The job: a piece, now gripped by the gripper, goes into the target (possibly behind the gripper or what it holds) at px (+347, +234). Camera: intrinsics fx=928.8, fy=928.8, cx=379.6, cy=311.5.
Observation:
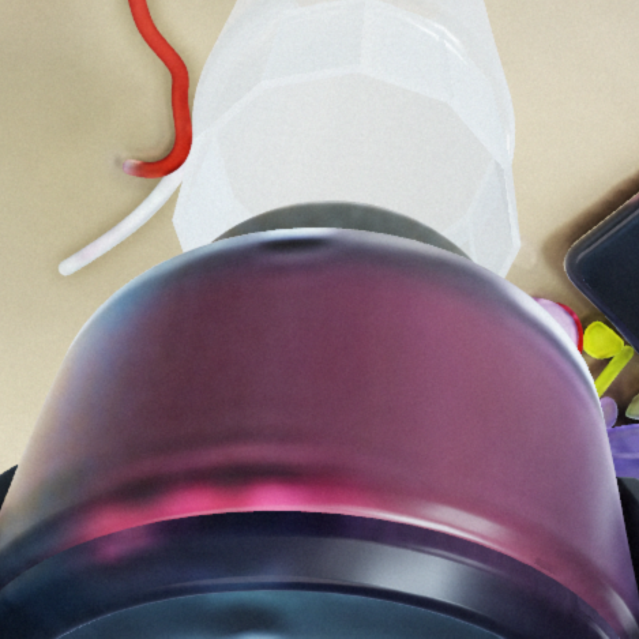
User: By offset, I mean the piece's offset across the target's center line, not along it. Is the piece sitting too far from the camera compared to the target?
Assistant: No
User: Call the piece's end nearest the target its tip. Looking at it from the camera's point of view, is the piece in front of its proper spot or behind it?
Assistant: front
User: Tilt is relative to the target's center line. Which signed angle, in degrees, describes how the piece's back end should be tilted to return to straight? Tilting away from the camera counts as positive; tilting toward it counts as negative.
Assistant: -4.8°
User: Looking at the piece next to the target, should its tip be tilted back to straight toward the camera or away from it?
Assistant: Its tip should be tilted back away from the camera.
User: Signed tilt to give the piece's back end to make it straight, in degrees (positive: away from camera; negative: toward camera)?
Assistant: -4.8°
